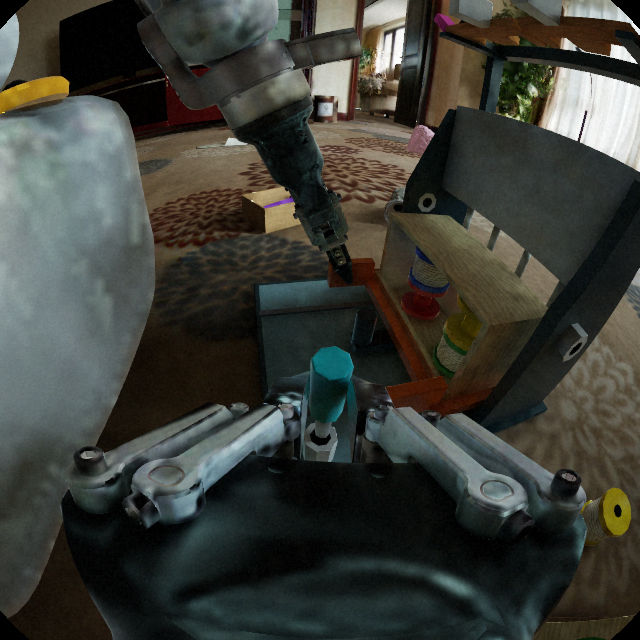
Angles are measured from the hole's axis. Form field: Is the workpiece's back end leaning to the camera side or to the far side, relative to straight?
The back end leans 5° to the camera side.
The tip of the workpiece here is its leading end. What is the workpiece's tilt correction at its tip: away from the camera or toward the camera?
The tip needs 5° toward the camera.
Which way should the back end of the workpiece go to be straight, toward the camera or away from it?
Away from the camera, by 5°.
